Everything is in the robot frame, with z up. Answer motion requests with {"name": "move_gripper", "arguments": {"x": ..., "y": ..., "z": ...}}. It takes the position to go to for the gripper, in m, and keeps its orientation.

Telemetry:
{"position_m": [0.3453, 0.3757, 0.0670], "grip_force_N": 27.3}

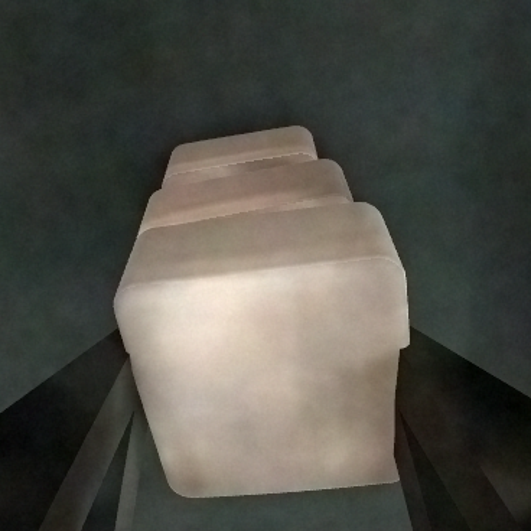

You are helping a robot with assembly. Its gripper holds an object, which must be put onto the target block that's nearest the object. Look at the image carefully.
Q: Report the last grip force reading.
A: 27.3 N
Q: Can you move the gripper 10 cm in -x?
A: {"name": "move_gripper", "arguments": {"x": 0.2453, "y": 0.3757, "z": 0.0670}}
